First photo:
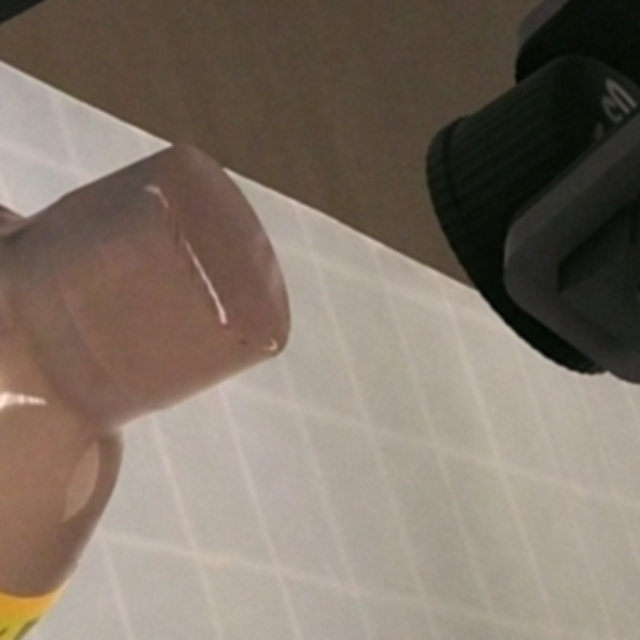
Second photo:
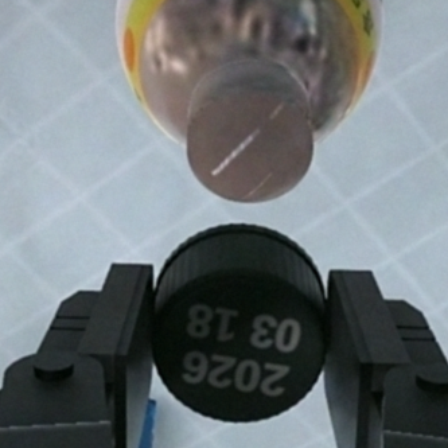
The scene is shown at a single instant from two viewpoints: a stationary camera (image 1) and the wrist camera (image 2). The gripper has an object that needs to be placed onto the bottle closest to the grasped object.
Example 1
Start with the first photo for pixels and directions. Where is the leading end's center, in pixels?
(523, 250)
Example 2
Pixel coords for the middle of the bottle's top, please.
(225, 249)
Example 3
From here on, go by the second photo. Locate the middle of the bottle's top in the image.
(249, 150)
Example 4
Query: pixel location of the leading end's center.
(239, 301)
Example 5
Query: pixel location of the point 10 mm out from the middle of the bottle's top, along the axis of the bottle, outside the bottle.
(250, 177)
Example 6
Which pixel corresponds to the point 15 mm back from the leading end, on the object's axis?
(239, 345)
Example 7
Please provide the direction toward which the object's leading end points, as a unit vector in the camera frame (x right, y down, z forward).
[0.04, -0.32, 0.95]
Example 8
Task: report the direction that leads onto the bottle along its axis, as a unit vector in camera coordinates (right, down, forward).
[0.03, -0.50, 0.87]
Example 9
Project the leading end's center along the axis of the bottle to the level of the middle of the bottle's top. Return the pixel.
(239, 213)
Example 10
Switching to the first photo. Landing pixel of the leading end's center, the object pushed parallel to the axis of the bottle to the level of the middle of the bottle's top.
(301, 356)
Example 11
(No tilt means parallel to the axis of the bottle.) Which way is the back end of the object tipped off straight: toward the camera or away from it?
The back end is tipped toward the camera.
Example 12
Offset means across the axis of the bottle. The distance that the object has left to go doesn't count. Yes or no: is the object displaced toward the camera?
No
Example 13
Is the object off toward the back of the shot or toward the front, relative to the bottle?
Toward the back
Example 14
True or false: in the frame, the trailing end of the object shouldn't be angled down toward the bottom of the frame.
False
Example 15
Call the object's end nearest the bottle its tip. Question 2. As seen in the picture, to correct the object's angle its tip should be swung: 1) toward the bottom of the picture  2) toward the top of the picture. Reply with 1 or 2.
2
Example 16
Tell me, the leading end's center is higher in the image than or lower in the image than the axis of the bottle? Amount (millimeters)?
lower, 13.8 mm
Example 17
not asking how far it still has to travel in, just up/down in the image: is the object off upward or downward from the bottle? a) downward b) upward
a
